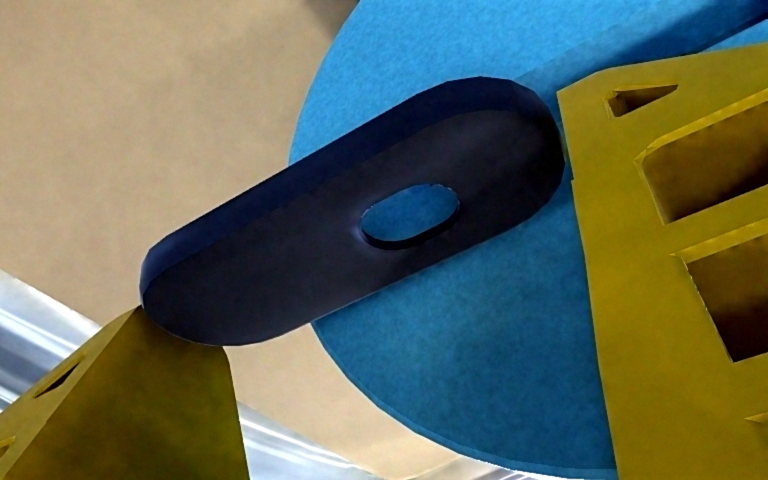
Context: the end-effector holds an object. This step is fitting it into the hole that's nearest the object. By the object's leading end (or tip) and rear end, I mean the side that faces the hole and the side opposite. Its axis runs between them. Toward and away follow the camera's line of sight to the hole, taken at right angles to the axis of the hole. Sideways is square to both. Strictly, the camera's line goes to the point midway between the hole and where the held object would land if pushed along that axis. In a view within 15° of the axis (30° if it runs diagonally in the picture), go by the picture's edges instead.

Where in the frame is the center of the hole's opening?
(575, 79)
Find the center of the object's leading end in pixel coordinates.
(387, 275)
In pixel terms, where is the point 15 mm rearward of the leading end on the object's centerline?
(312, 212)
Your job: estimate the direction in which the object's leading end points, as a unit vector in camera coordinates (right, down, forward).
[0.51, 0.47, 0.72]
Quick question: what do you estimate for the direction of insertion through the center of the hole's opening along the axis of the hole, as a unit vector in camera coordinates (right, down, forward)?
[0.53, 0.39, 0.75]
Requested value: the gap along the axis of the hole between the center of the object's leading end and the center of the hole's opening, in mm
9.7 mm
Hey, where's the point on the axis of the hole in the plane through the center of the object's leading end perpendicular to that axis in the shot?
(549, 33)
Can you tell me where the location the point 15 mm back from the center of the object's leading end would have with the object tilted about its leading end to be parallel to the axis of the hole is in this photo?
(309, 224)
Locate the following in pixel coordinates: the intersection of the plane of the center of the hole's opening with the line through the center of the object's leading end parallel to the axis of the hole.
(427, 301)
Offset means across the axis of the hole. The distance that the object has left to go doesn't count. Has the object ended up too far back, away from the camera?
No
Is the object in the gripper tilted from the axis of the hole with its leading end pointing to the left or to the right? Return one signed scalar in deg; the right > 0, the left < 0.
-4
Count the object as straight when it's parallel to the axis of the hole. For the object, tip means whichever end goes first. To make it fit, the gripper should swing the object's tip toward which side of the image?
Right
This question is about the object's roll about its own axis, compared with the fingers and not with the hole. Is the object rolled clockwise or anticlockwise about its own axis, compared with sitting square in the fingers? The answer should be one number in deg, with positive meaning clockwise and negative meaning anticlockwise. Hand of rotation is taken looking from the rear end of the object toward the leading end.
-2
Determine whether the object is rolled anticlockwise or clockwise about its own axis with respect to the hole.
Anticlockwise
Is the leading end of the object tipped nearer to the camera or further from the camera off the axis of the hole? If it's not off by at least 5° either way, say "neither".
neither
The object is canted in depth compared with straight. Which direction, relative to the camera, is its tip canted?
Toward the camera
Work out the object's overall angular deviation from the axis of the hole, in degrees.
5°
